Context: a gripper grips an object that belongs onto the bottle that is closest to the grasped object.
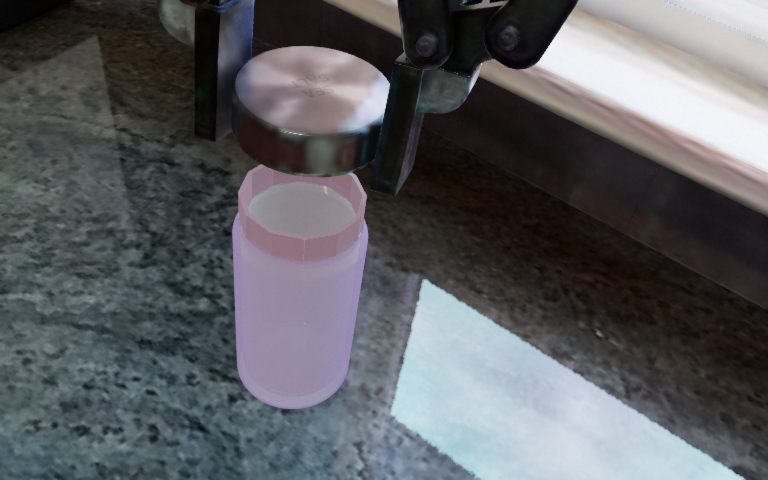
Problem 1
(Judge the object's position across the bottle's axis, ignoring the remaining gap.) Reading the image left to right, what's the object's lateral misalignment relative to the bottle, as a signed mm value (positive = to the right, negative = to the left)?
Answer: +1.1 mm

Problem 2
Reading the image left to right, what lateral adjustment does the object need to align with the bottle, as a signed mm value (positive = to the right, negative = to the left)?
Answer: -1.1 mm

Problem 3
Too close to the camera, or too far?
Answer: Too far.

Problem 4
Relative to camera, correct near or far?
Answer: Near
